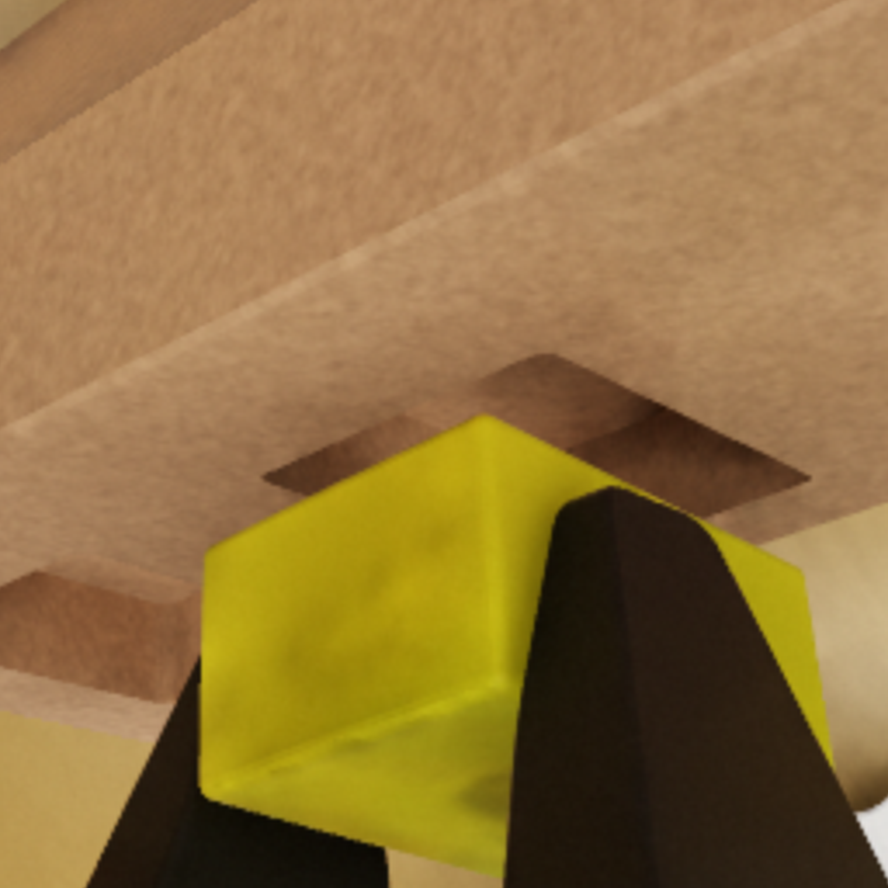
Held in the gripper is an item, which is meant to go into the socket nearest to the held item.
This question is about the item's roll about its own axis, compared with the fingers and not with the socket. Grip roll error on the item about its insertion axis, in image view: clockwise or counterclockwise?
counterclockwise
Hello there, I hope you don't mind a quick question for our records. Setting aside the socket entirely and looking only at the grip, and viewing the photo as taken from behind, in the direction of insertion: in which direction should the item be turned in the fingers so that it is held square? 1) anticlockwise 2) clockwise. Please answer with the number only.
2
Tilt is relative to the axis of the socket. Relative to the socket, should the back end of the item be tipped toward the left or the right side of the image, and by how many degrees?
Toward the right side, 3 degrees
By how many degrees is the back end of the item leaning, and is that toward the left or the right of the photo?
3°, toward the left.
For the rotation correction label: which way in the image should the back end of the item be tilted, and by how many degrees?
Right, 3°
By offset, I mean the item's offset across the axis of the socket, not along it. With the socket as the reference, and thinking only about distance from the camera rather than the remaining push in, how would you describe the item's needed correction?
Further from the camera
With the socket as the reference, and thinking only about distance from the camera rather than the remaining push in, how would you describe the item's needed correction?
Further from the camera
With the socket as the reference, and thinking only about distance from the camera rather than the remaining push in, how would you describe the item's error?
Closer to the camera than the target
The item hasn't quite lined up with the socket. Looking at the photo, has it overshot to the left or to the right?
It has overshot to the left.
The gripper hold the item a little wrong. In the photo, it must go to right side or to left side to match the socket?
Right side
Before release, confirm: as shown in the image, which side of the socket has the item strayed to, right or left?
Left
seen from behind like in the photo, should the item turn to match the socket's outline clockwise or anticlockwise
clockwise
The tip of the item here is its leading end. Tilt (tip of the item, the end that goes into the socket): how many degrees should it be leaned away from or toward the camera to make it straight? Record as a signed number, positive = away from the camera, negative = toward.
-4°
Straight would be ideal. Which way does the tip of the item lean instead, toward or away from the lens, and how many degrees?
Away from the lens, 4°
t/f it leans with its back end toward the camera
true
